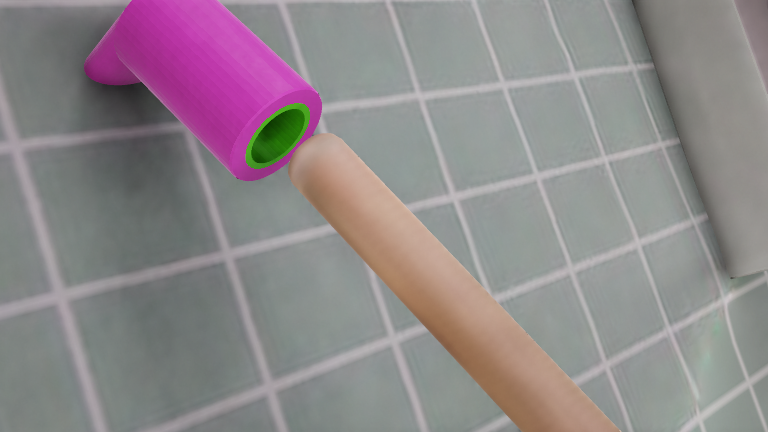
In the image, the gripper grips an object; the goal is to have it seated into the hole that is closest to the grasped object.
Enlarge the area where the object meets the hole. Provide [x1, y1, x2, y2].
[130, 20, 440, 330]
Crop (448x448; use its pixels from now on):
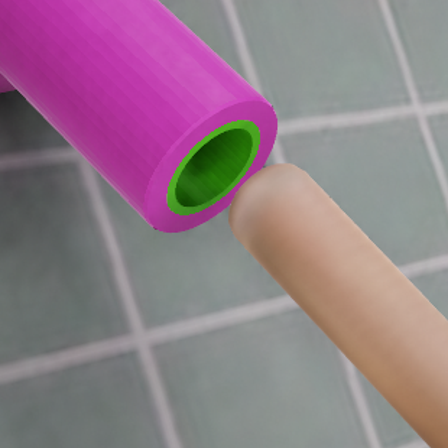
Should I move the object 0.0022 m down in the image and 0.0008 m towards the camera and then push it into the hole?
Not yet. Swing the object's tail end 2.7° up in the image and 5.7° towards the camera, pivoting on its leading end. Then make that move, and push it straight in.
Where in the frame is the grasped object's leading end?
(254, 187)
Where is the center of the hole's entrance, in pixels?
(214, 168)
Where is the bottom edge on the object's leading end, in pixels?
(224, 216)
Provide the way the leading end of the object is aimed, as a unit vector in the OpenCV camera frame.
[-0.67, -0.71, 0.23]
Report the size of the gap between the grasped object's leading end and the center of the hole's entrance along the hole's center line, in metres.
0.0071
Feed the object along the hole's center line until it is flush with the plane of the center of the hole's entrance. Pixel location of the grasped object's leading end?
(225, 160)
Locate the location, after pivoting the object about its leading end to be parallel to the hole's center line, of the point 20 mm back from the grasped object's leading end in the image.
(338, 268)
